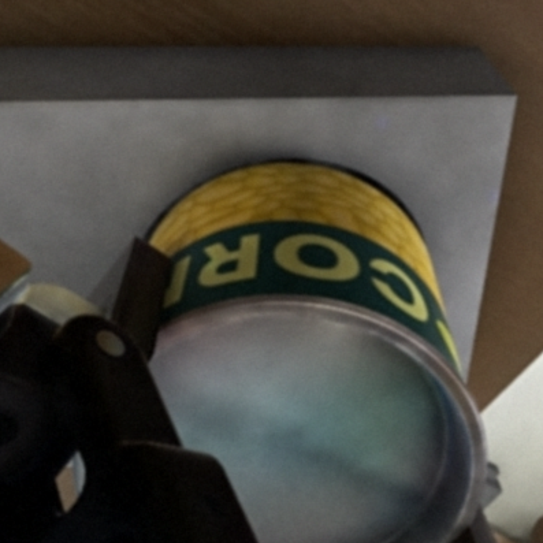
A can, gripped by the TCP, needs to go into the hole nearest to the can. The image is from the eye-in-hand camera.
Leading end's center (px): (287, 298)
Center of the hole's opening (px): (283, 289)
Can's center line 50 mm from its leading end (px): (283, 453)
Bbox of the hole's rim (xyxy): [128, 157, 428, 400]
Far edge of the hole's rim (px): (302, 397)
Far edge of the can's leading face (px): (306, 416)
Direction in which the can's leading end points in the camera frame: [-0.04, -0.41, 0.91]
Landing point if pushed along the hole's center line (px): (284, 279)
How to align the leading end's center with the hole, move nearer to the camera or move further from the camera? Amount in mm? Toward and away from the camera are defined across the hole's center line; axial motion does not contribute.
Further, 2.8 mm
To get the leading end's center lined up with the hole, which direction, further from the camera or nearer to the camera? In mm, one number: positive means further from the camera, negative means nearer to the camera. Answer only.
+2.8
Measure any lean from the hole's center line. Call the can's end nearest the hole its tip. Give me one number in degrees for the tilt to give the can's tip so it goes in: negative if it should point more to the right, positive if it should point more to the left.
+6°
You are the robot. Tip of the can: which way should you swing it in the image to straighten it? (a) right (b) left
b
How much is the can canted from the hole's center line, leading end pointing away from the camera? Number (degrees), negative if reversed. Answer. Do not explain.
+8
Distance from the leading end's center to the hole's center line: 2.9 mm
